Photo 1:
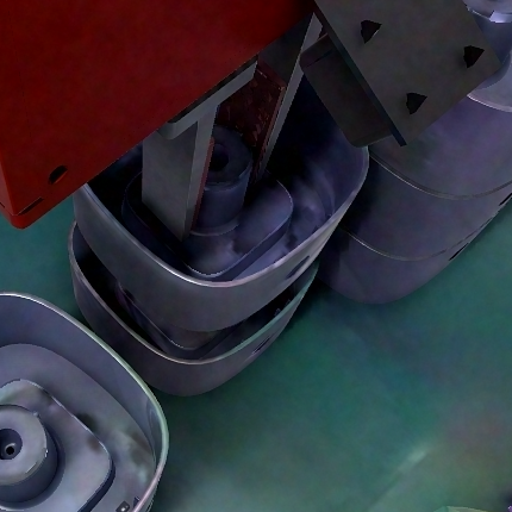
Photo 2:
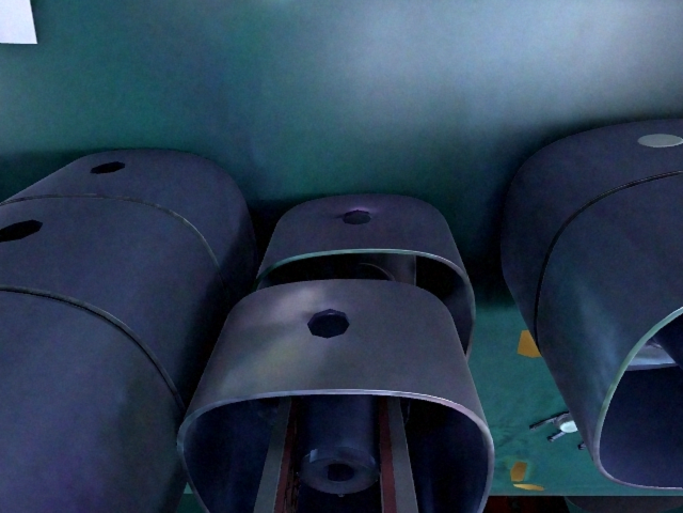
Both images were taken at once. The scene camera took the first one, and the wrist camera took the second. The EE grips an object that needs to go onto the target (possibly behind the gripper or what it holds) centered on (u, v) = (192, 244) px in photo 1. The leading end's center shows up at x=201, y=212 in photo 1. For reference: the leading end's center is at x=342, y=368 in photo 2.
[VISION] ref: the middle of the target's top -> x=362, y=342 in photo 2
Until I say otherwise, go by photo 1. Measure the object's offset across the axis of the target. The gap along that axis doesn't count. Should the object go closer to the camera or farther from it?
Closer
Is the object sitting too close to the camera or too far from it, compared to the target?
Too far
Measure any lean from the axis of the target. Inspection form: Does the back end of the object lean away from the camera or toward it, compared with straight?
The back end leans 2° toward the camera.
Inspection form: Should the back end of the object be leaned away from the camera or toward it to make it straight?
The back end should be leaned 2° away from the camera.
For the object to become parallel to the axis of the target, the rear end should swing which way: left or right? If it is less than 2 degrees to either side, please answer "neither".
neither
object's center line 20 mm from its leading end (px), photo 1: x=207, y=184
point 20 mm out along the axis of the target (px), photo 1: x=198, y=218
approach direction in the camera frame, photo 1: [0.03, 0.34, 0.94]
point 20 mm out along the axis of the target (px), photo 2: x=362, y=386
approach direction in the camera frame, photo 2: [0.04, -0.56, 0.83]
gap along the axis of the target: 8.5 mm
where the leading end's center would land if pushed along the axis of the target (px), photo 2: x=342, y=351
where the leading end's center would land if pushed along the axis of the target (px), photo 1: x=198, y=224
